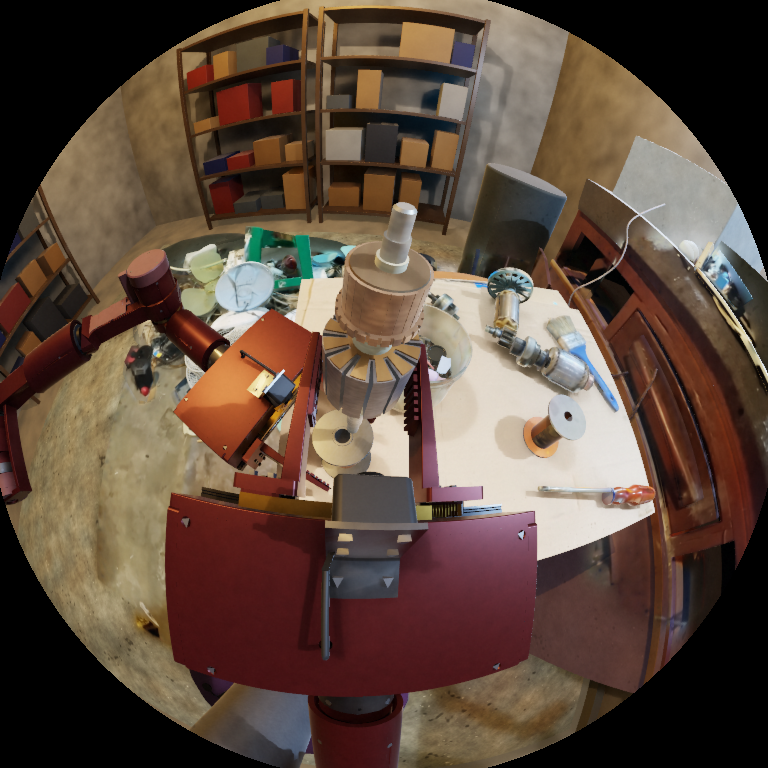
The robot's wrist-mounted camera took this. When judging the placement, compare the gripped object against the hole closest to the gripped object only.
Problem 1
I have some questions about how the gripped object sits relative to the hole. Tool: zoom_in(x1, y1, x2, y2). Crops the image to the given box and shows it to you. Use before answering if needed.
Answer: zoom_in(300, 380, 400, 480)
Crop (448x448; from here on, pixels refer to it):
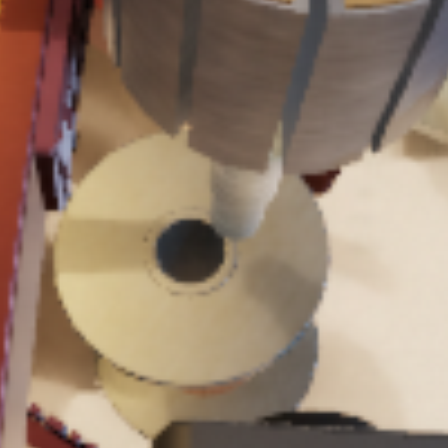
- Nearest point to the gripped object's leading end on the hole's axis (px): (185, 221)
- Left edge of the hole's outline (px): (155, 254)
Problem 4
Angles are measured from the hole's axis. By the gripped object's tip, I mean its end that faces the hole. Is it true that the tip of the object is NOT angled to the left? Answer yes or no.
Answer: no
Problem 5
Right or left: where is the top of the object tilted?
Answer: right
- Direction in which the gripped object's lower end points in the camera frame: [-0.18, 0.48, 0.86]
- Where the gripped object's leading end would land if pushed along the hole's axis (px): (236, 246)
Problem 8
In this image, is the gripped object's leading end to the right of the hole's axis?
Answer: Yes
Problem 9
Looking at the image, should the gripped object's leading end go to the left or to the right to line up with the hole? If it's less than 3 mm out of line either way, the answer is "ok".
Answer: Left
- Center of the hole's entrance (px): (190, 250)
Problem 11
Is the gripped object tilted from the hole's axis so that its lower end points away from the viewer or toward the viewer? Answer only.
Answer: Away
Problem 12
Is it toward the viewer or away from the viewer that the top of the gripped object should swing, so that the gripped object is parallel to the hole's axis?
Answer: Away
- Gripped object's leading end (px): (234, 217)
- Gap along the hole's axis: 14.9 mm
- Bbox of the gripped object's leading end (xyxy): [208, 192, 261, 242]
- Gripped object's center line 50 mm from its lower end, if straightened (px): (226, 87)
